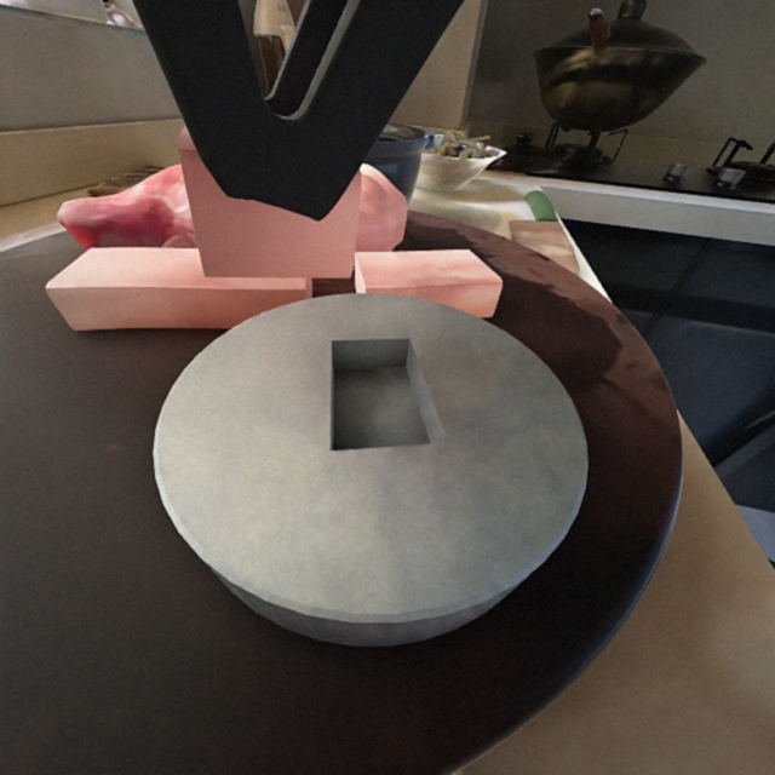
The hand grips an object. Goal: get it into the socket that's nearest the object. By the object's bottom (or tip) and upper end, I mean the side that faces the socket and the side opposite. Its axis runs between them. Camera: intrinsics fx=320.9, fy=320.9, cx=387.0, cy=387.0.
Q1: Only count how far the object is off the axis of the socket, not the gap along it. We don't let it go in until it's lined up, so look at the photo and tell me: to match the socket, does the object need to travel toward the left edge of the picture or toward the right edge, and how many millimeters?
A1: Toward the right edge, 23.0 mm
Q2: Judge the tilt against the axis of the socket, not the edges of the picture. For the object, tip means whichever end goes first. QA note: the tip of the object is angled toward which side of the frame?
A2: Left
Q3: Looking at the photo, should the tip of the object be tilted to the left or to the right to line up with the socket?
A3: To the right.
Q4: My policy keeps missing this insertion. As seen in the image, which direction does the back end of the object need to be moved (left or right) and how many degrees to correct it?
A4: Left, 6.5 degrees
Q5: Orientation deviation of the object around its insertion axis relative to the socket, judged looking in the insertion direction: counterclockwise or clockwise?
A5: counterclockwise
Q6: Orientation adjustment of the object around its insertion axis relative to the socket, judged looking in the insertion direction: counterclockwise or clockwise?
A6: clockwise
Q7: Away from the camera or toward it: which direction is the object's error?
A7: Away from the camera.
